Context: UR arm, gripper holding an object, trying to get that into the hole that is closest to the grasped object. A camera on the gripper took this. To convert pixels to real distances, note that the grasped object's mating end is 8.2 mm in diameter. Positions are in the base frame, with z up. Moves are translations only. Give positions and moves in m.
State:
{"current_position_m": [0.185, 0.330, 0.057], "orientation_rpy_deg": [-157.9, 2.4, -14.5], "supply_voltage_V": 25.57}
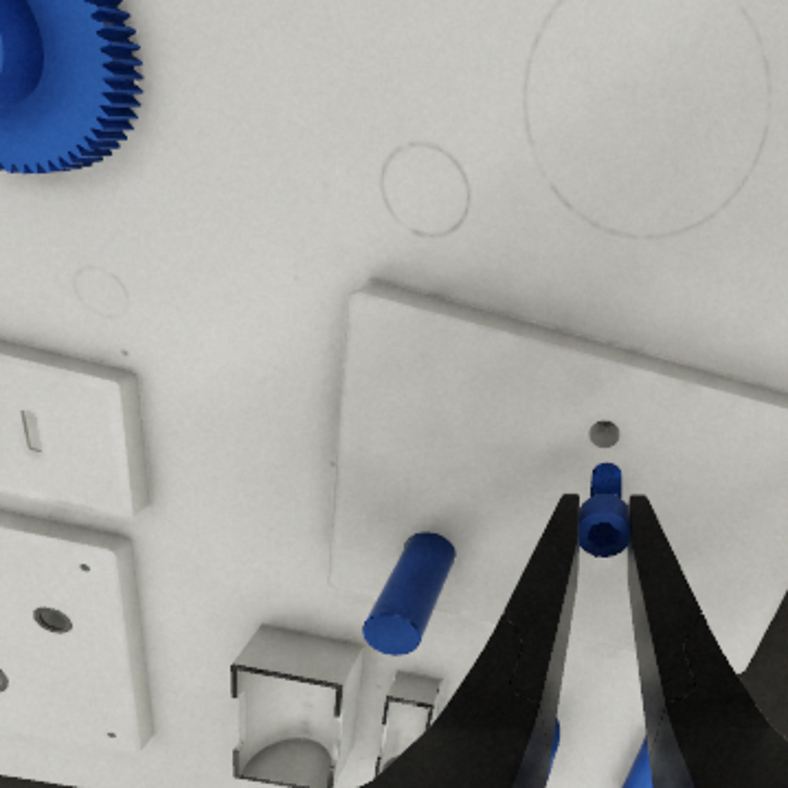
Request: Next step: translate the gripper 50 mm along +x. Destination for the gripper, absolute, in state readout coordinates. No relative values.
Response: [0.235, 0.330, 0.057]
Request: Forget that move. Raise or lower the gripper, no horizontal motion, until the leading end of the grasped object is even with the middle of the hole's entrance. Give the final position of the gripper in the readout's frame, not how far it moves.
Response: [0.185, 0.330, 0.039]
